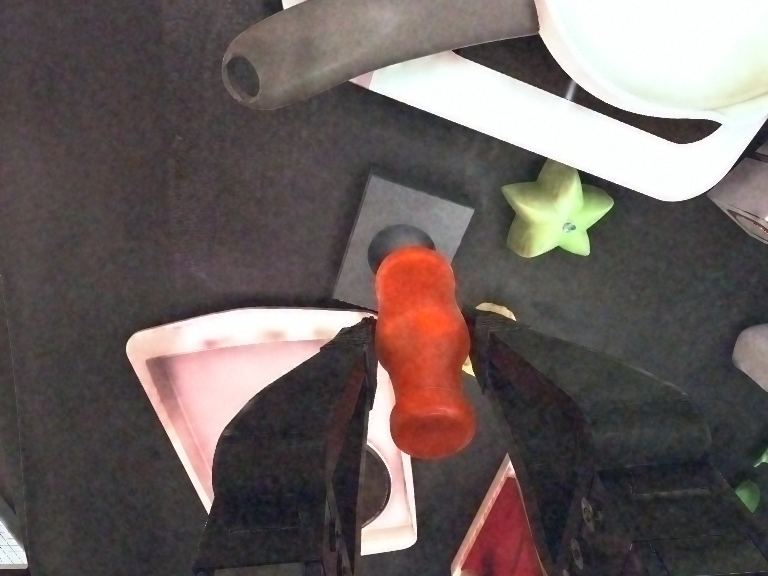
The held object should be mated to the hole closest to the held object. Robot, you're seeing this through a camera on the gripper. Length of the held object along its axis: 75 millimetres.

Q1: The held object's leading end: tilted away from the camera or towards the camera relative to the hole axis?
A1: towards

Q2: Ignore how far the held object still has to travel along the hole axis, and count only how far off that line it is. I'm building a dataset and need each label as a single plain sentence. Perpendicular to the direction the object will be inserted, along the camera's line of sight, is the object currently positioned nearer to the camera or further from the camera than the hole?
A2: It is positioned nearer to the camera.

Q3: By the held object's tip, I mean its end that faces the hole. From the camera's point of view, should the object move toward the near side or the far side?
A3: Toward the far side.
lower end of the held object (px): [414, 278]
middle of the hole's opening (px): [401, 256]
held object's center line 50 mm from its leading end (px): [426, 365]
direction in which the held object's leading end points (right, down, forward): [-0.01, -0.53, 0.85]
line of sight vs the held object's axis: 31°
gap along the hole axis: 29.8 mm
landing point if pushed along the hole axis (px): [410, 248]
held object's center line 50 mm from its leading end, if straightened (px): [423, 357]
